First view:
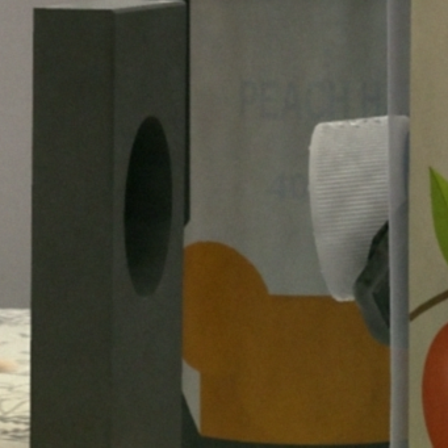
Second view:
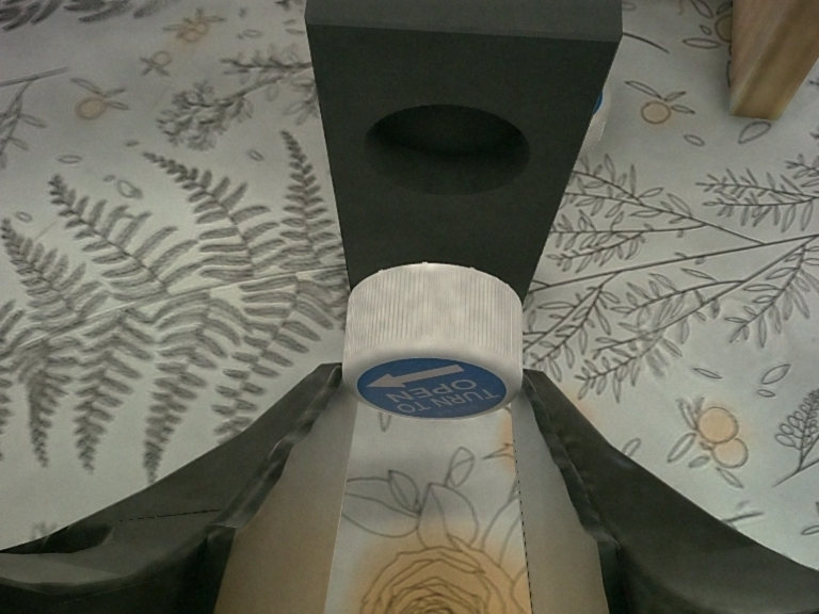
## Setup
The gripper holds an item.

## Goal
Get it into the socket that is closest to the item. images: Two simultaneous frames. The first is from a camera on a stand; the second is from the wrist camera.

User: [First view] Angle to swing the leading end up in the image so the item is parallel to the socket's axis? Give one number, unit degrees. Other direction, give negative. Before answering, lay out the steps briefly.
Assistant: Leading end at (328, 212)
10 mm back along its center line: (386, 206)
If it were straight, that would be at (387, 214)
The difference has a component of 8.6 px up in the image
At about 5.98 px/mm, that's 8.6 / 5.98 = 1.4 mm
Its tail end leans asin(1.4 / 10) = 8° that way, so its leading end points down in the image
=> 8
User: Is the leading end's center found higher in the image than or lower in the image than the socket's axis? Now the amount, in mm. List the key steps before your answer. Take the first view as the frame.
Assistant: Leading end at (328, 212), socket at (148, 207)
Gap along the axis ≈ 31.3 mm
Pushed straight in, it lands at (148, 205)
Its miss has a component of 1.8 px up in the image
Scale that way ≈ 5.86 px/mm
Offset = 1.8 / 5.86 = 0.3 mm
=> 0.3 mm higher
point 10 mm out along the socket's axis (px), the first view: (205, 209)
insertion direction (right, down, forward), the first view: [-0.96, -0.03, 0.29]
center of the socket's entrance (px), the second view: (445, 154)
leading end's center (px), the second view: (434, 308)
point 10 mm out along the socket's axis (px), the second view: (443, 201)
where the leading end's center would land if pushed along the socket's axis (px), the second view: (444, 153)
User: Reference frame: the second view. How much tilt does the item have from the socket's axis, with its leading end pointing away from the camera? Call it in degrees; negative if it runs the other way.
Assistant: 8
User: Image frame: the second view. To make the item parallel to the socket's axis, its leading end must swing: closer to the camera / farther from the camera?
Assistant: closer
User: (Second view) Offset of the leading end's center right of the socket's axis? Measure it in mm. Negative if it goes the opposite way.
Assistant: -0.3
